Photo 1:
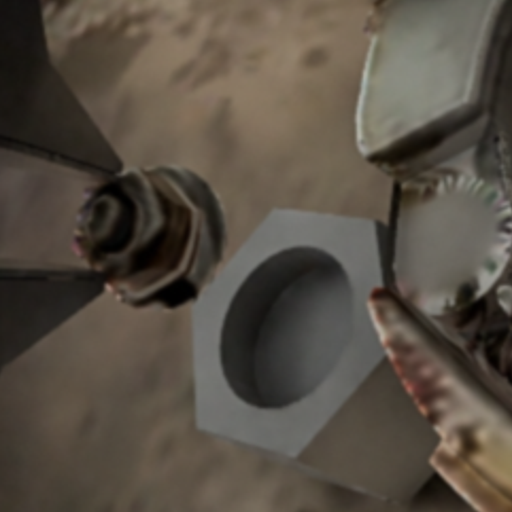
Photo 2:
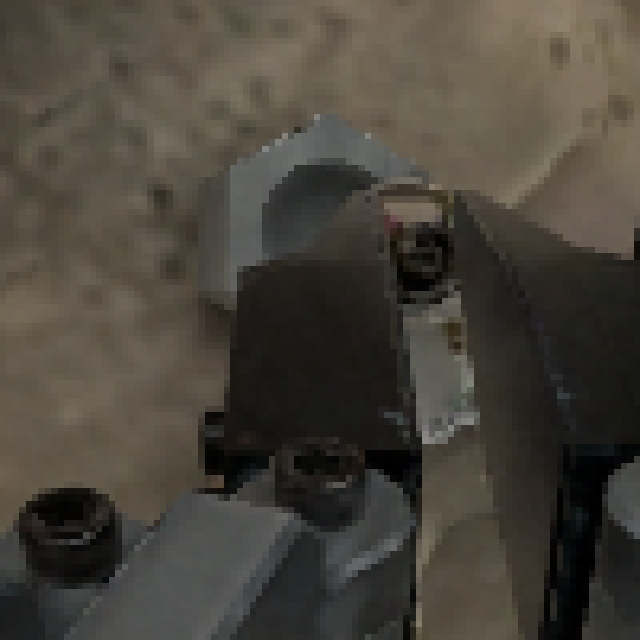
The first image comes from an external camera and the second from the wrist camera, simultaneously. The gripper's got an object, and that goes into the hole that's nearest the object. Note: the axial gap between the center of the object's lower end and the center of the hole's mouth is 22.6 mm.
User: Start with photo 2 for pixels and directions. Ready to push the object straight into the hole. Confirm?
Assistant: No. Swing the object's back end 17 degrees up in the image and 13 degrees farther from the camera, pivoting on its leading end. Shift the object 2 mm up in the image. Then guide it straight in.
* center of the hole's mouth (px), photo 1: [284, 325]
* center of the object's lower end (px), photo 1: [161, 238]
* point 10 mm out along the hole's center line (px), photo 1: [225, 295]
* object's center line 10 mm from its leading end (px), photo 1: [110, 222]
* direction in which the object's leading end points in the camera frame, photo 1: [0.42, 0.22, 0.88]
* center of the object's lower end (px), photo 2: [403, 240]
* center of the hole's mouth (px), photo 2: [331, 232]
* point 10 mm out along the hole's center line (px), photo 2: [354, 228]
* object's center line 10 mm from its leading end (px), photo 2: [418, 268]
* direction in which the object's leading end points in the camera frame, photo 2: [-0.06, -0.35, 0.94]
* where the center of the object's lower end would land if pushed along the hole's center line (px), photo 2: [345, 248]
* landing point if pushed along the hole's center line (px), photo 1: [302, 313]

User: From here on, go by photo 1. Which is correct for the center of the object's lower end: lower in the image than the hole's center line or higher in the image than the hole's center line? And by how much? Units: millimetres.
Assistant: 2 mm higher

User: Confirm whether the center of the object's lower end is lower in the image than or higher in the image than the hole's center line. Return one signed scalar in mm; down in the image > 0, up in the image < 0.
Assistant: -2

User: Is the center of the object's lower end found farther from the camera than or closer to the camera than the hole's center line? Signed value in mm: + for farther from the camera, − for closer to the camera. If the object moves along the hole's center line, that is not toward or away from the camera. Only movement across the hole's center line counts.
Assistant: -2

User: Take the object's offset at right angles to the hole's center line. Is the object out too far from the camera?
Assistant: No
